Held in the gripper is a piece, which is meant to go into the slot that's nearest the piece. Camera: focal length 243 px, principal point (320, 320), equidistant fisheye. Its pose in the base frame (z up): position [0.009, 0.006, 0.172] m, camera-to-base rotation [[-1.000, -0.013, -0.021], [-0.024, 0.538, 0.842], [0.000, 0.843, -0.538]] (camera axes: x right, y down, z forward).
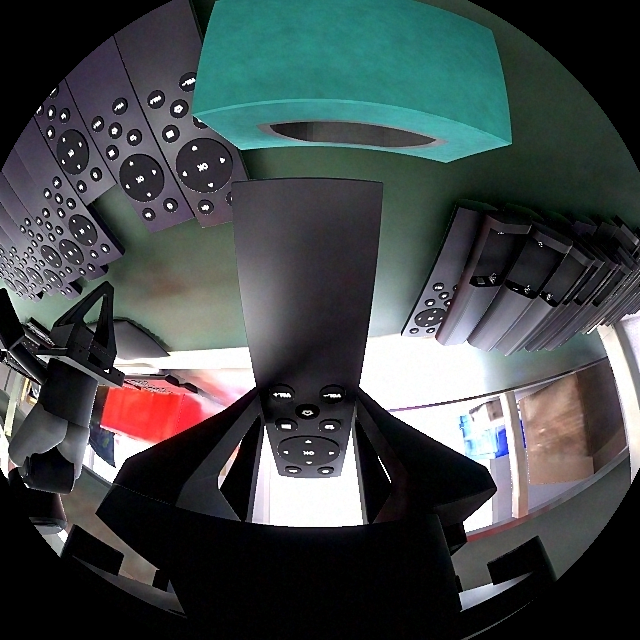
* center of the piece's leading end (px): (307, 178)
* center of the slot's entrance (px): (353, 134)
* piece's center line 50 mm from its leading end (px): (307, 324)
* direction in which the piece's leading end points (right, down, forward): [0.02, -0.87, -0.50]
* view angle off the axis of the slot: 71°
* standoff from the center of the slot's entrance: 15 mm
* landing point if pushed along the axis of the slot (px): (308, 133)
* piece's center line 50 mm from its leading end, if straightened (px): (306, 331)
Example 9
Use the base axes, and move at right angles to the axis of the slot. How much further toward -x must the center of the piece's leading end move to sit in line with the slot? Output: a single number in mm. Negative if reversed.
+13
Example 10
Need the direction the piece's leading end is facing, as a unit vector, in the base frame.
[0.00, -0.89, -0.46]
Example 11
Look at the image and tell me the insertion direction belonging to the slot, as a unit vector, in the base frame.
[0.00, -0.84, -0.54]
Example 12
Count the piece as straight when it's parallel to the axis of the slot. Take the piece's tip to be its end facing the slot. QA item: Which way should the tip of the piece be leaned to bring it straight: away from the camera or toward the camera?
The tip should be leaned 5° away from the camera.
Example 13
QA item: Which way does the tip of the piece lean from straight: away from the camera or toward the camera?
The tip leans 5° toward the camera.
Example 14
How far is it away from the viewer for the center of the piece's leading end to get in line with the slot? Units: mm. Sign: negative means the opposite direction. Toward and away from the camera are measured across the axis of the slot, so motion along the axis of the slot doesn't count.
0
